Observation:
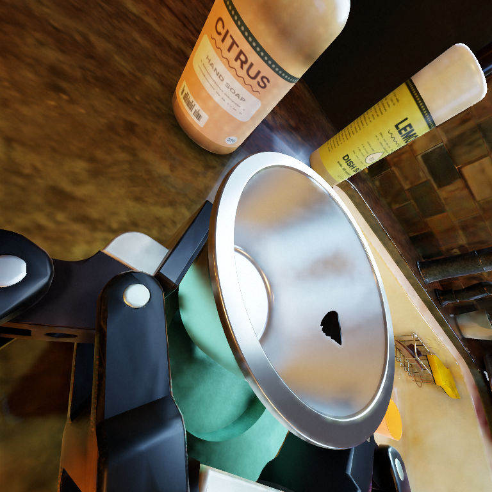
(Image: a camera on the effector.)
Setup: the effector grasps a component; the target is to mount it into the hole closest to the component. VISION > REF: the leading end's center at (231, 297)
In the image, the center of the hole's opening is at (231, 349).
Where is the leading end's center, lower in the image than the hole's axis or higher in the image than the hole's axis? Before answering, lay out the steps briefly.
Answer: Leading end at (231, 297), hole at (231, 349)
Gap along the axis ≈ 0.4 mm
Pushed straight in, it lands at (230, 297)
Its miss has a component of 52.0 px up in the image
Scale that way ≈ 2.09 px/mm
Offset = 52.0 / 2.09 = 24.9 mm
Answer: Higher
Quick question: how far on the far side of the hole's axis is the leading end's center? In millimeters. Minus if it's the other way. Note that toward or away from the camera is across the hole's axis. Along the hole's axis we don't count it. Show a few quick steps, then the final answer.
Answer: Leading end at (231, 297), hole at (231, 349)
Gap along the axis ≈ 0.4 mm
Pushed straight in, it lands at (230, 297)
Its miss has a component of 4.4 px farther from the camera
Scale that way ≈ 1.62 px/mm
Offset = 4.4 / 1.62 = 2.7 mm
Answer: 2.7
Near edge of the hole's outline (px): (160, 366)
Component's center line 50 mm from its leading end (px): (310, 274)
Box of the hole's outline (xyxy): [161, 281, 280, 441]
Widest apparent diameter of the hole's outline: 160 px
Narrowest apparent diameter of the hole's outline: 118 px
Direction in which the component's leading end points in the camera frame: [-0.63, 0.33, 0.70]
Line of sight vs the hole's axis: 35°
